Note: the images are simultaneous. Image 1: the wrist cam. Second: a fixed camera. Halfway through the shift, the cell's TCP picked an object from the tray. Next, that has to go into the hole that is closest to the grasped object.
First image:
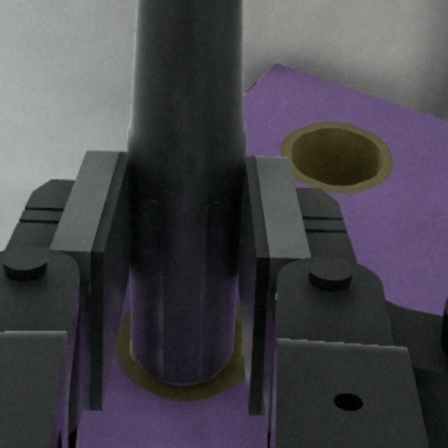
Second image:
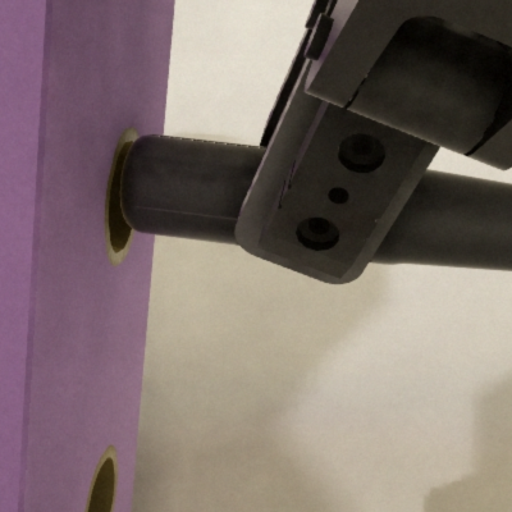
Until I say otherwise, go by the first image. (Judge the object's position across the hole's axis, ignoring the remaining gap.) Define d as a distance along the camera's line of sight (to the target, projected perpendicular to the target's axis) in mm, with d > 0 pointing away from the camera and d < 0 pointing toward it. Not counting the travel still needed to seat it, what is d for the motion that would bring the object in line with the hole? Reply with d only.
3
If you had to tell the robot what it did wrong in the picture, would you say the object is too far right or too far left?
I'd say it's too far left.
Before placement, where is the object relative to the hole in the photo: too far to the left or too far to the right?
It's too far to the left.
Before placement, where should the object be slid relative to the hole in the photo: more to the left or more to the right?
It should be slid more to the right.
